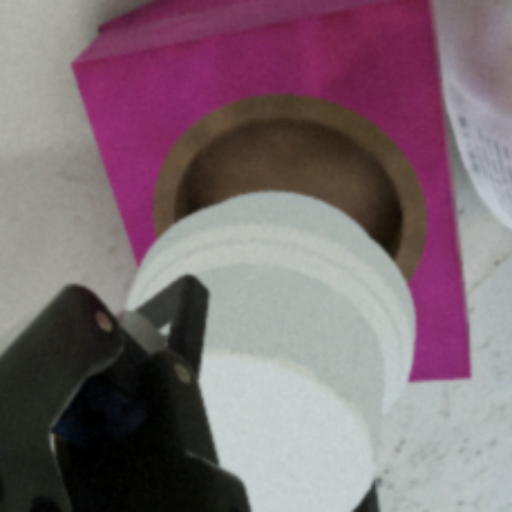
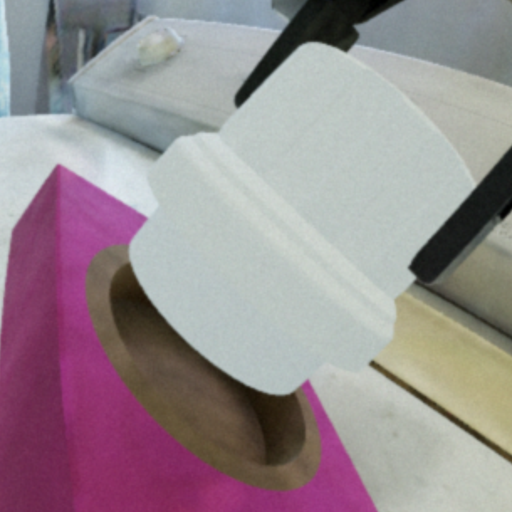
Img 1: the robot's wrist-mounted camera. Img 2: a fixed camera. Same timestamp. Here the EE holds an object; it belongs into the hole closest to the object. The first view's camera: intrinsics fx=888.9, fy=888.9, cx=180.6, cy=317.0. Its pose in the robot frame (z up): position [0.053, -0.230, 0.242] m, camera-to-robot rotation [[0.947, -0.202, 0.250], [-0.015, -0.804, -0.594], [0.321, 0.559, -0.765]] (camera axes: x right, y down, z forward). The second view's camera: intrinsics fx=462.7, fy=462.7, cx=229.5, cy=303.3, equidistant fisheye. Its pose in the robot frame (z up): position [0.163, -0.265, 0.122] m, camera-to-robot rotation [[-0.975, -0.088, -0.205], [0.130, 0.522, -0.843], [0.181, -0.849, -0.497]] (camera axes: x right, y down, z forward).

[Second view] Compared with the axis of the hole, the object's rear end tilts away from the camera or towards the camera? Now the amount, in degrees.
2° away

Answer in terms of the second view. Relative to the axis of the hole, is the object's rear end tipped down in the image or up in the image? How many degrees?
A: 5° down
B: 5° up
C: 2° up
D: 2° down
C

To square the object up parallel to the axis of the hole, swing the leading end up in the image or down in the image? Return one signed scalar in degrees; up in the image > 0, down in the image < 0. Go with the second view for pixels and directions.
2

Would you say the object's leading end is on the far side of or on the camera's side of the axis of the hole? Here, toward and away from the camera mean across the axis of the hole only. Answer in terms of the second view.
far side

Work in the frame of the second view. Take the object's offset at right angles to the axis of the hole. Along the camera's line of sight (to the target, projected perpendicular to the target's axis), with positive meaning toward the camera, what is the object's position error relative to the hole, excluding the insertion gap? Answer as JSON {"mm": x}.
{"mm": -15.1}
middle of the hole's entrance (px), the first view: (285,225)
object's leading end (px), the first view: (278,283)
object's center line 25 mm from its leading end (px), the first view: (265,341)
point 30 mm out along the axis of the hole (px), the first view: (267,287)
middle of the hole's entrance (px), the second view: (217,354)
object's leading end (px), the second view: (218,309)
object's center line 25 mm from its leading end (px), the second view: (283,240)
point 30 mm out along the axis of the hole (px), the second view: (310,266)
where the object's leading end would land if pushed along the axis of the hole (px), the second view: (212,315)
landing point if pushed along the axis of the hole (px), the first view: (279,279)

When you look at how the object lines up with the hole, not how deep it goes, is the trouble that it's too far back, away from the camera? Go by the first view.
Yes
